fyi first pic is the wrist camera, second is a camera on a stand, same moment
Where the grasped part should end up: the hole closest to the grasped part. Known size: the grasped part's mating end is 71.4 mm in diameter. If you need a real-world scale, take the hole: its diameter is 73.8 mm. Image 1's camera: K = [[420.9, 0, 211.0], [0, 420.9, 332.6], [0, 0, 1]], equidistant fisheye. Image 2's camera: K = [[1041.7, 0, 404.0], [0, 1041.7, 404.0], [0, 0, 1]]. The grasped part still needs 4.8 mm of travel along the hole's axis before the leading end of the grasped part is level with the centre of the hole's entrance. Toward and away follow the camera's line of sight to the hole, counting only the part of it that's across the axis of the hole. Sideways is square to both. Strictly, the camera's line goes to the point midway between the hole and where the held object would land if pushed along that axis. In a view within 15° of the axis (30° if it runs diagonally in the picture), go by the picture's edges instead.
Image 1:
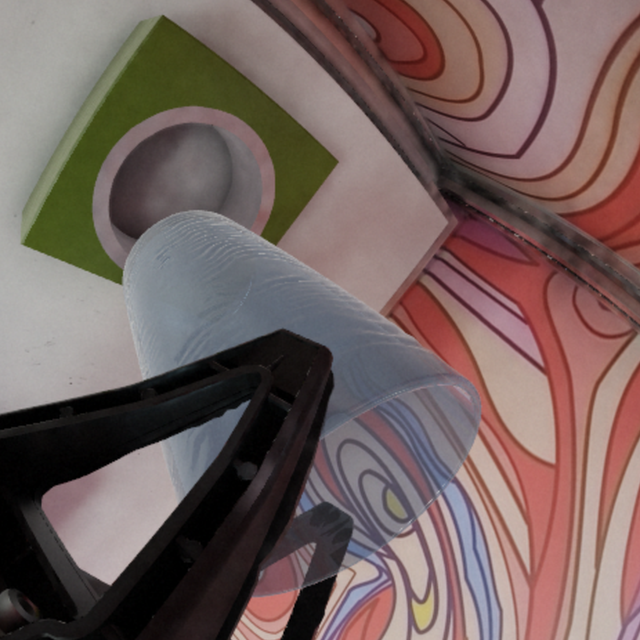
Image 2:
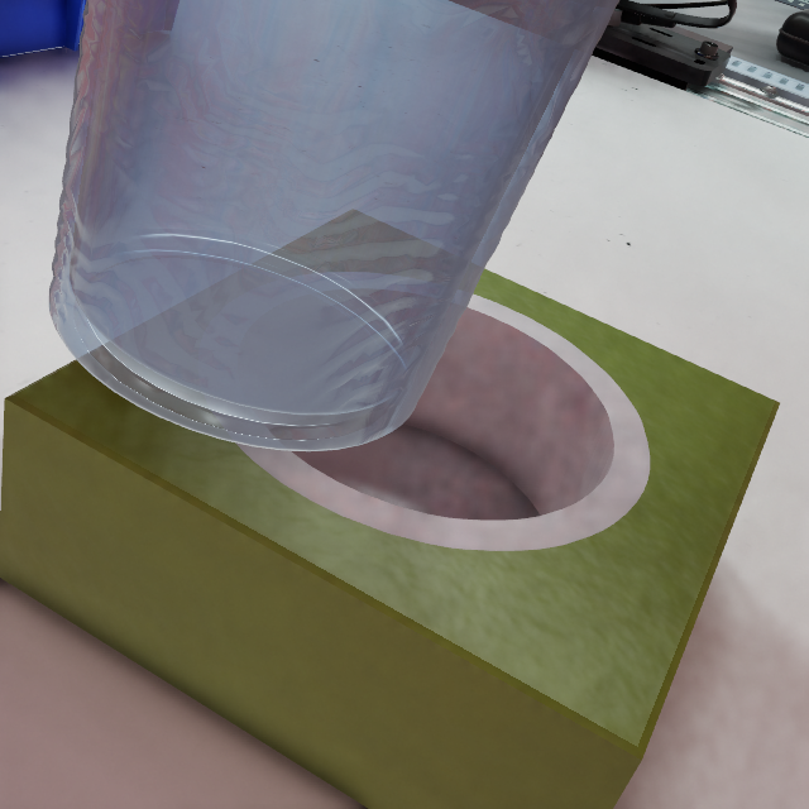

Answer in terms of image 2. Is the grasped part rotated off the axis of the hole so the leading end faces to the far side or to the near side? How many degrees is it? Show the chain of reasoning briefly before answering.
If it were straight, the grasped part would be seen about 58° from end-on
It's seen about 61° from end-on
Its rear end leans 61 - 58 = 3° to the far side, so its leading end points to the near side
Answer: near side, 3°
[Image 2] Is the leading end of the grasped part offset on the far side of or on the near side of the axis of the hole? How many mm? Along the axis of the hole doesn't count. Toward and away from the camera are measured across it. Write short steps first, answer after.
Image 2: leading end at [241, 341], hole at [430, 388]
Image 1: leading end at [191, 276], hole at [189, 202]
Let g be the gap along the axis, d the offset away from image 2's camera, and s the offset to the right in image 2
s ≈ -36.1 mm
In image 2 it looks -1.9 mm out along the axis: 0.85 g + 0.53 d + 0.06 s = -1.9
In image 1 it looks 26.4 mm out along the axis: 0.47 g - 0.71 d - 0.52 s = 26.4
Solving: g = 5.0 mm, d = -7.5 mm
Answer: near side, 7.5 mm
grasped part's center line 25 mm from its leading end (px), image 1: [207, 299]
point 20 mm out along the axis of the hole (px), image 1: [205, 218]
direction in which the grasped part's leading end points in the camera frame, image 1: [-0.33, -0.51, 0.80]
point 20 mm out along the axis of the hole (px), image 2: [457, 299]
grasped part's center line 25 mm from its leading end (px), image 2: [279, 217]
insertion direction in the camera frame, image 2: [-0.24, 0.80, 0.55]
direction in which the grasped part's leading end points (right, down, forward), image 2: [-0.33, 0.81, 0.48]
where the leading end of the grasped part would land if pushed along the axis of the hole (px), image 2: [237, 363]
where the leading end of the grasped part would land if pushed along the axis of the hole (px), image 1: [187, 271]
